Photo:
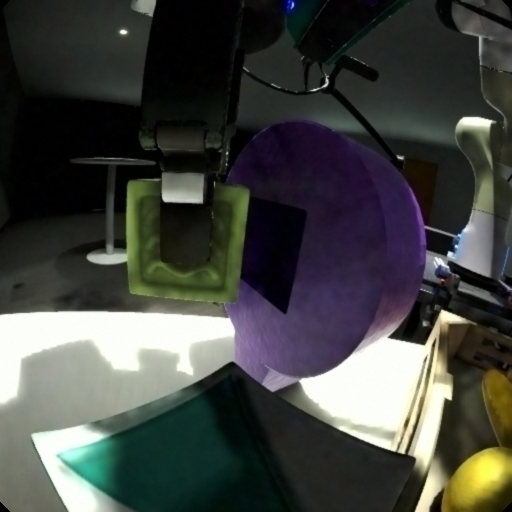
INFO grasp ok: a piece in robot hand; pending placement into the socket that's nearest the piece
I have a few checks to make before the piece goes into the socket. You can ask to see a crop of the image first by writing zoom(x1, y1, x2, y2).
zoom(110, 130, 360, 380)
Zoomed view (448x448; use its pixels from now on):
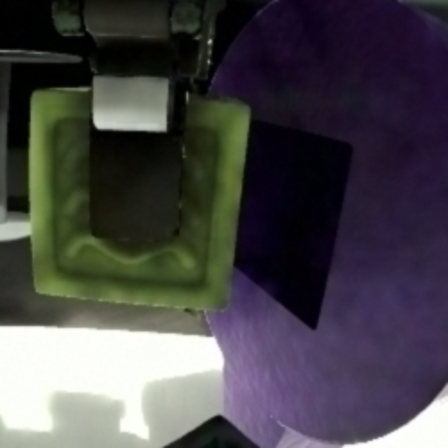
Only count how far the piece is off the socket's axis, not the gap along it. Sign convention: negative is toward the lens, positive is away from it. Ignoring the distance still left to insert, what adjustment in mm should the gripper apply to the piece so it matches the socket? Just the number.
-2.2
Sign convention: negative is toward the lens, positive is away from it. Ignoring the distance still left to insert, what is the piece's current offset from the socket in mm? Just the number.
2.2
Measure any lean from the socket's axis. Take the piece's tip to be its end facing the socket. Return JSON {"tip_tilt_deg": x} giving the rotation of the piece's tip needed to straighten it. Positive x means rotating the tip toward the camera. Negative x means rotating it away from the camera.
{"tip_tilt_deg": -25}
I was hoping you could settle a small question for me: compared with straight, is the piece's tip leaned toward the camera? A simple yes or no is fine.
Yes
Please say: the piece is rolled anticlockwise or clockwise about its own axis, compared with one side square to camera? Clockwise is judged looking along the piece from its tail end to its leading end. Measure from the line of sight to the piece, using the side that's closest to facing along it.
clockwise
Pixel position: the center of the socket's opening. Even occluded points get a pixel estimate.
[279, 214]
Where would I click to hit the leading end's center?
[234, 190]
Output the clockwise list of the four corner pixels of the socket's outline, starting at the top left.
[248, 117], [353, 143], [315, 332], [229, 261]
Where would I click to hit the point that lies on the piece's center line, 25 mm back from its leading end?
[151, 183]
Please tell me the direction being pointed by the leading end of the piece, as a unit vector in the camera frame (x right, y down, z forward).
[0.99, 0.08, 0.14]
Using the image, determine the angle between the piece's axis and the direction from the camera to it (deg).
86
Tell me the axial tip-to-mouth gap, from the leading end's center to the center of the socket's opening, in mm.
14.8
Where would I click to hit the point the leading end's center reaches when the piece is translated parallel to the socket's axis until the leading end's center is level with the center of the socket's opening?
[274, 190]
